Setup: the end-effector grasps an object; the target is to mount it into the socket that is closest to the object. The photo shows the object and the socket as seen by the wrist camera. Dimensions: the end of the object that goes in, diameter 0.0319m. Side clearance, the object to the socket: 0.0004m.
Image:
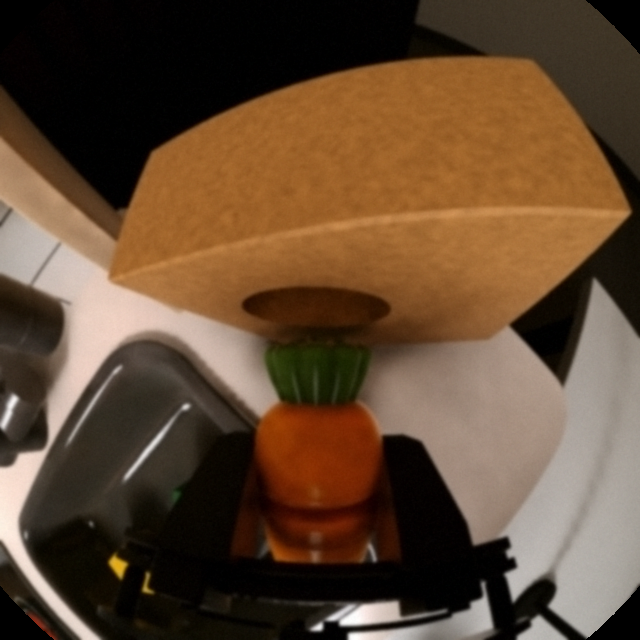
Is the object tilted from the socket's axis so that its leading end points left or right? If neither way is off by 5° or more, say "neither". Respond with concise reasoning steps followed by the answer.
Leading end at (317, 336)
50 mm back along its center line: (318, 498)
If it were straight, that would be at (313, 503)
The difference has a component of 5.3 px right
At about 3.35 px/mm, that's 5.3 / 3.35 = 1.6 mm
Its tail end leans asin(1.6 / 50) = 2° that way, so its leading end points left
Answer: neither
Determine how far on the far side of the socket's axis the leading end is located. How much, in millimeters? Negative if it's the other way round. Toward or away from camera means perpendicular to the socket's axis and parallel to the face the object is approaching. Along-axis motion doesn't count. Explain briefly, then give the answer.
Leading end at (317, 336), socket at (316, 311)
Gap along the axis ≈ 2.0 mm
Pushed straight in, it lands at (318, 330)
Its miss has a component of 18.0 px to the far side
Scale that way ≈ 0.85 px/mm
Offset = 18.0 / 0.85 = 21.2 mm
Answer: 21.2
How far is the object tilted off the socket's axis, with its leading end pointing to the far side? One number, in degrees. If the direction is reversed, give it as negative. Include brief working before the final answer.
If it were straight, the object would be seen about 80° from end-on
It's seen about 84° from end-on
Its tail end leans 84 - 80 = 4° to the far side, so its leading end points to the near side
Answer: -4
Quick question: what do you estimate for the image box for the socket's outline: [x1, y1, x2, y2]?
[242, 286, 390, 326]
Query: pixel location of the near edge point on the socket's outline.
(316, 286)
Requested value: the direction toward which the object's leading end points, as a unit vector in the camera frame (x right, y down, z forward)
[-0.01, -0.99, 0.16]
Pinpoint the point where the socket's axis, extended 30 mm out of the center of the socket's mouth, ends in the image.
(312, 449)
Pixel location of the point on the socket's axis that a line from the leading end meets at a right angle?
(316, 320)
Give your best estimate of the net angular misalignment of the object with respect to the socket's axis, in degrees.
5°
